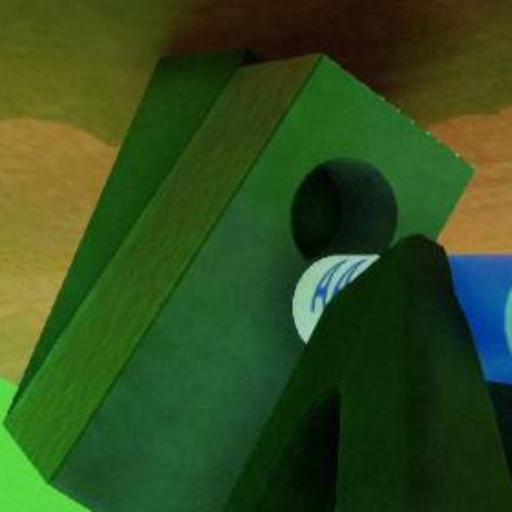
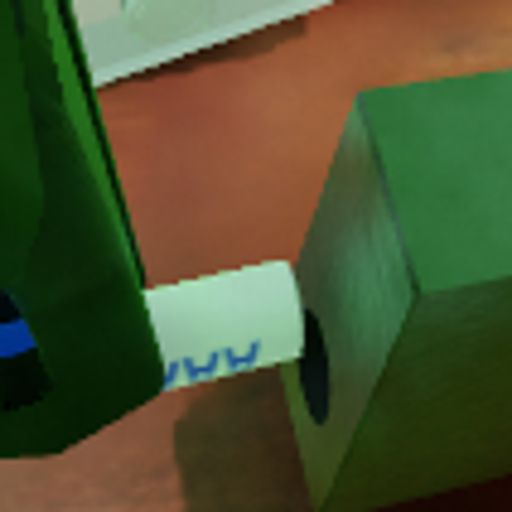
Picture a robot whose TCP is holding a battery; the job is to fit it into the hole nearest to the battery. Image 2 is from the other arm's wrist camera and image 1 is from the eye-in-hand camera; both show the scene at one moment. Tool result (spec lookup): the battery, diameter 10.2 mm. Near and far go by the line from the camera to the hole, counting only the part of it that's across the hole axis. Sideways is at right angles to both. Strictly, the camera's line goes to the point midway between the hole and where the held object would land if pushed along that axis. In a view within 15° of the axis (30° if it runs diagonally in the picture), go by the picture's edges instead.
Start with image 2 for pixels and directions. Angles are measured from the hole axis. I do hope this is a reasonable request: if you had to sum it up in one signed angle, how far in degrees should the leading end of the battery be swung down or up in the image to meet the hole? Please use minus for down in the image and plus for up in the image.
-2°

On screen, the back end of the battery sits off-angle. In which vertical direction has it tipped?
Down

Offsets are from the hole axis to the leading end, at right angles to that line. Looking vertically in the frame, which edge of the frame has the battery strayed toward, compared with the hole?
The top edge

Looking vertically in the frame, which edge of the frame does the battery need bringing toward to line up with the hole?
The bottom edge

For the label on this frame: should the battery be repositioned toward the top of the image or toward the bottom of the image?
Bottom

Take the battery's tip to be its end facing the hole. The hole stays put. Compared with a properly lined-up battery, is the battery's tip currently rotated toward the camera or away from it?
The tip is rotated 5° toward the camera.

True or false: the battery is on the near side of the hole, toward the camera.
True
